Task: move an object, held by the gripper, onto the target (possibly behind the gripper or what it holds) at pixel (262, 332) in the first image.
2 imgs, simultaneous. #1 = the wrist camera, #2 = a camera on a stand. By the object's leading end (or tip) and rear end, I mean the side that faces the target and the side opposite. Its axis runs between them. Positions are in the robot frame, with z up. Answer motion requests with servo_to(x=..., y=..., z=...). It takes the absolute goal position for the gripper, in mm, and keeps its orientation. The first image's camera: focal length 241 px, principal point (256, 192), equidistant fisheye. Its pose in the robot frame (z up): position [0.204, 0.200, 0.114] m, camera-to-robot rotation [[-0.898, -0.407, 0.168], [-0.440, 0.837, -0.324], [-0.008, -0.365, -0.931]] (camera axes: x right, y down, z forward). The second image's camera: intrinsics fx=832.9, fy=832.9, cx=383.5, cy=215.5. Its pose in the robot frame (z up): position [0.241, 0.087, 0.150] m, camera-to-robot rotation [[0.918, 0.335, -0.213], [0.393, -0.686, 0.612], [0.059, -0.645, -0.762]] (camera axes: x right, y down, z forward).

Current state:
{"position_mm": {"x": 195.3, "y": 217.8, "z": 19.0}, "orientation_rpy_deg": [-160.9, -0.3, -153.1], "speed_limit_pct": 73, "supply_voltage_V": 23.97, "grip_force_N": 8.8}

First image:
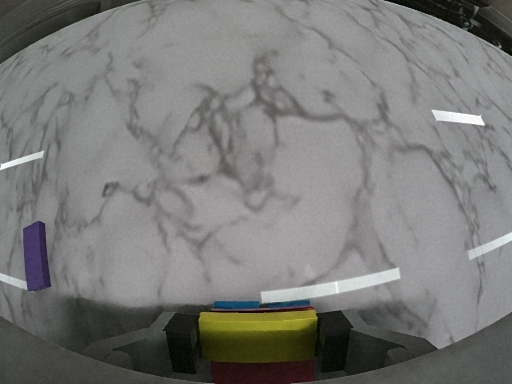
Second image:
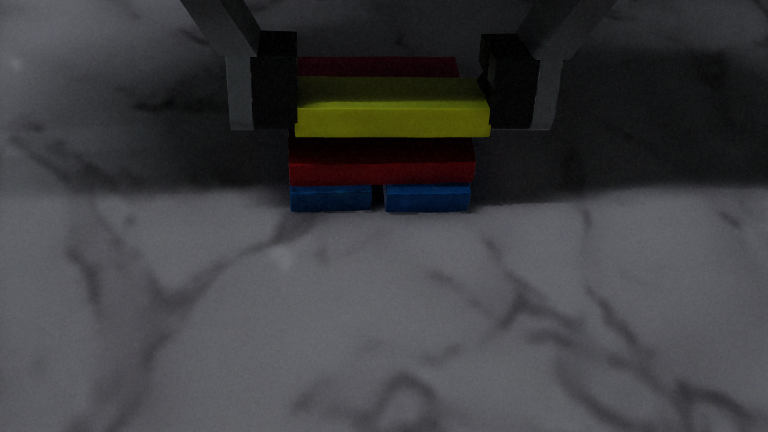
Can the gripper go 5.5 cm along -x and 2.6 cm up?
servo_to(x=140.3, y=217.8, z=45.0)
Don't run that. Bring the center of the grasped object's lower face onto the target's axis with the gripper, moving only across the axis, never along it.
servo_to(x=193.5, y=217.5, z=19.0)
